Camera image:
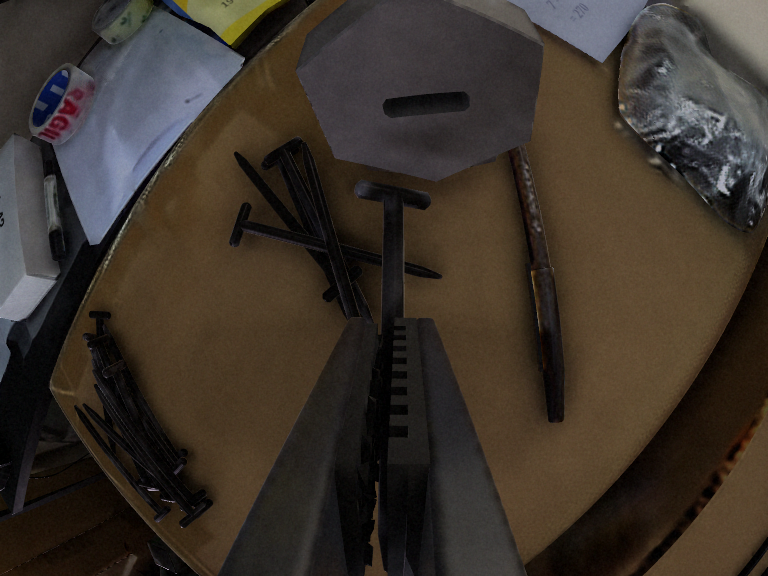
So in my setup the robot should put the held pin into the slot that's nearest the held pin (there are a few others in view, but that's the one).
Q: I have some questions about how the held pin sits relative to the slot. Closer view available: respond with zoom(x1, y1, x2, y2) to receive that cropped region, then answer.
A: zoom(160, 60, 530, 430)
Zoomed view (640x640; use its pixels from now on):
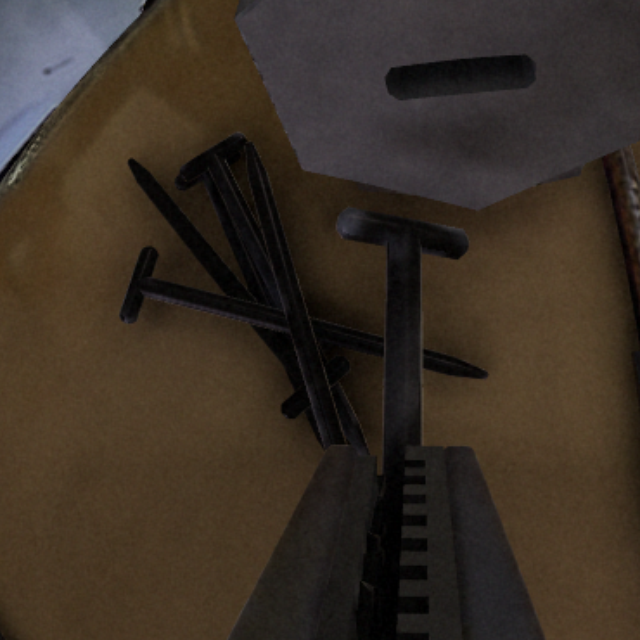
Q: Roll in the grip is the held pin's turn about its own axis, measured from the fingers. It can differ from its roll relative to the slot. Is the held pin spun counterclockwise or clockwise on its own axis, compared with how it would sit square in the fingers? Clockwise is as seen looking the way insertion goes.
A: clockwise
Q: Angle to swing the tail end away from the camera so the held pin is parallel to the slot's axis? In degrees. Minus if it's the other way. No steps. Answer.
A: -1.6
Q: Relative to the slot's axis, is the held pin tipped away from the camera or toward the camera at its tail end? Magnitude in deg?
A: away, 1.6 deg
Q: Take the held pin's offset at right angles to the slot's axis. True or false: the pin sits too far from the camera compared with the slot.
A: True
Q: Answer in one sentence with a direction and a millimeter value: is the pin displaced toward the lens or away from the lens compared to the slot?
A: It is displaced 15.4 mm away from the lens.
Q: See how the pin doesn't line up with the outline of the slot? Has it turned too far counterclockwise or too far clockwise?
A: clockwise
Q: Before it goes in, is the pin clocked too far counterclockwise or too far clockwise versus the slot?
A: clockwise
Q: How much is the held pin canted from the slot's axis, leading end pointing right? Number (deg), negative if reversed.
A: 0.6
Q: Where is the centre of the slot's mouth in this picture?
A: [460, 77]
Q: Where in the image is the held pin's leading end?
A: [403, 220]
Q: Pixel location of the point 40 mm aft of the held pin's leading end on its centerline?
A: [401, 492]
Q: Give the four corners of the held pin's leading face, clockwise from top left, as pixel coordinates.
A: [342, 200], [471, 225], [460, 240], [335, 217]
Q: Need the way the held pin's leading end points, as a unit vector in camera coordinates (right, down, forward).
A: [0.02, -0.94, 0.35]
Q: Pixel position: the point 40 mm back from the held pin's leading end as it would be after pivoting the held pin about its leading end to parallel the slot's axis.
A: [404, 490]
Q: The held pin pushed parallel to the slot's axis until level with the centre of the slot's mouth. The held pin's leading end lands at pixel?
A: [403, 152]
